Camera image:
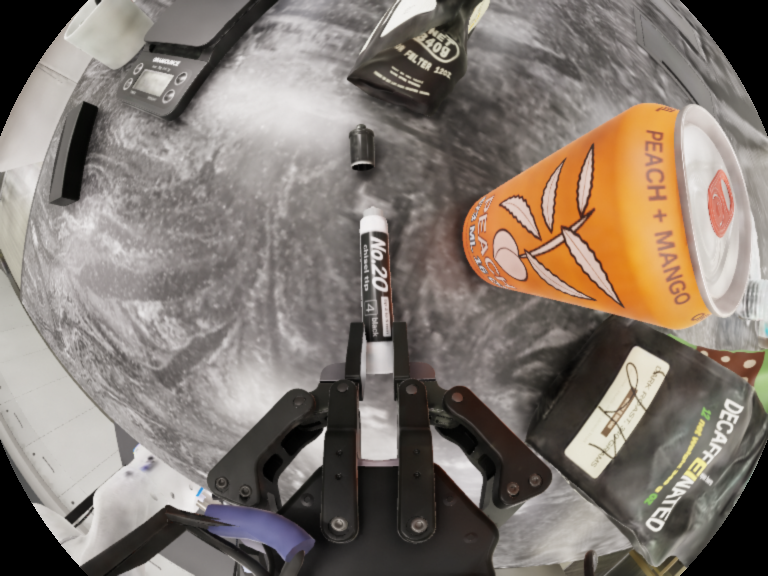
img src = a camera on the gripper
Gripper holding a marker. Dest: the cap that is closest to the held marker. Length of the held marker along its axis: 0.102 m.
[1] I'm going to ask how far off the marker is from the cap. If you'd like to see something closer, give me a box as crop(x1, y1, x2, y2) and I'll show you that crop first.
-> crop(310, 140, 450, 280)
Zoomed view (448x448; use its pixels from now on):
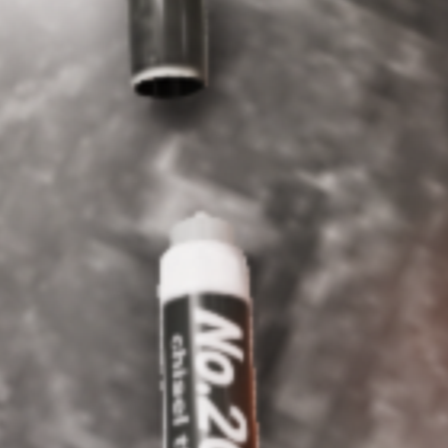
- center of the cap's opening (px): (169, 87)
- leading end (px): (201, 213)
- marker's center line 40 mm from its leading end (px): (209, 402)
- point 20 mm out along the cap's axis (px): (173, 180)
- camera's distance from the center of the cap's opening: 19.0 cm
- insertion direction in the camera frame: [-0.05, -0.99, -0.09]
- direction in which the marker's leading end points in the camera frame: [-0.05, -0.98, 0.21]
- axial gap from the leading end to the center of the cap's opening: 26.5 mm
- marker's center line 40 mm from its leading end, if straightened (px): (212, 411)
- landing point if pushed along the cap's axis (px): (195, 89)
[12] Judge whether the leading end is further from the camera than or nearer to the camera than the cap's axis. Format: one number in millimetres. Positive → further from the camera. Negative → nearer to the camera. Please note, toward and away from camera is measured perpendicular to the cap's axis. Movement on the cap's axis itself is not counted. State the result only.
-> 2.4
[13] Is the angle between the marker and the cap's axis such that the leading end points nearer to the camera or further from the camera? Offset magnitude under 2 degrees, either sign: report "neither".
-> further
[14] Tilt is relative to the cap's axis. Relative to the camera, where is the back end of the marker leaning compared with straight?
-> Toward the camera
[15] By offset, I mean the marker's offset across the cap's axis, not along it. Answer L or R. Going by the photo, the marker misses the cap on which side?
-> R
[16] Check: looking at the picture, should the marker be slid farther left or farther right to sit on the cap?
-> Farther left
